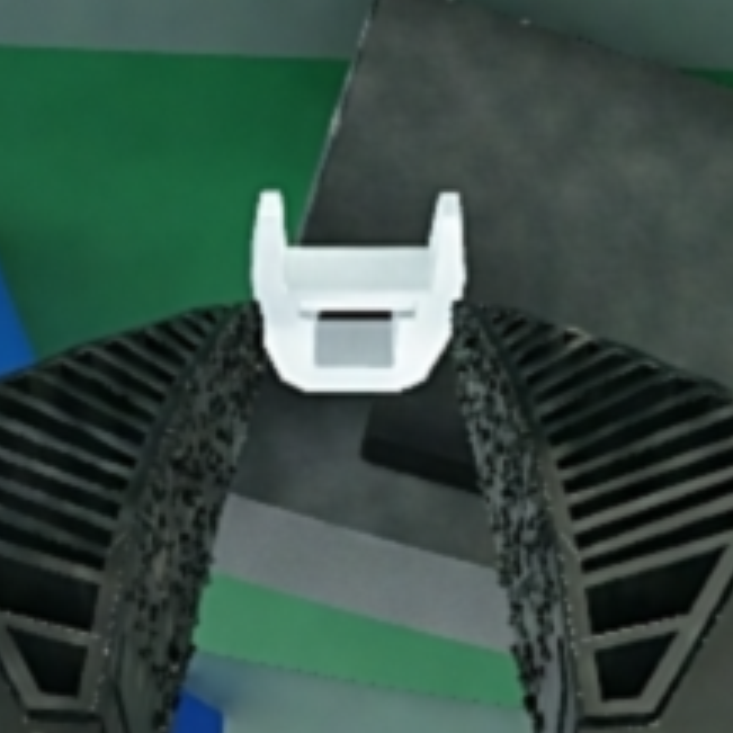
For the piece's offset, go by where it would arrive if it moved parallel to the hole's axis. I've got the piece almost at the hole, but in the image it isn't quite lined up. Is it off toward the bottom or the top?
top
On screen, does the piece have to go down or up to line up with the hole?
Down
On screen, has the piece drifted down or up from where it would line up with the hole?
Up
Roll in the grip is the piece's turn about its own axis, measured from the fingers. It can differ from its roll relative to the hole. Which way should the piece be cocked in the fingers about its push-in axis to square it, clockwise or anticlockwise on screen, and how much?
clockwise, 2°
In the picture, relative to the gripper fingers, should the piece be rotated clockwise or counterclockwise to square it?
It should be rotated clockwise.
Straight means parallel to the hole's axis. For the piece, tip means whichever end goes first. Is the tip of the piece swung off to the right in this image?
Yes.
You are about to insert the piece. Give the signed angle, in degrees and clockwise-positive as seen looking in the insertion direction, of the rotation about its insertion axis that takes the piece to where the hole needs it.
+15°
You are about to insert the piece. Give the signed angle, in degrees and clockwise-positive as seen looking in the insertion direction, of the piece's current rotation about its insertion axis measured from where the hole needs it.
-15°
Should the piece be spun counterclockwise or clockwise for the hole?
Clockwise
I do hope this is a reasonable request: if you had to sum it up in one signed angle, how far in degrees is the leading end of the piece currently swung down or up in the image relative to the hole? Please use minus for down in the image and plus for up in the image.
-14°
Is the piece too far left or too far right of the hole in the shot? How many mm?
Left, 14.5 mm
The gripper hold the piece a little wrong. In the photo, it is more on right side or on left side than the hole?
Left side
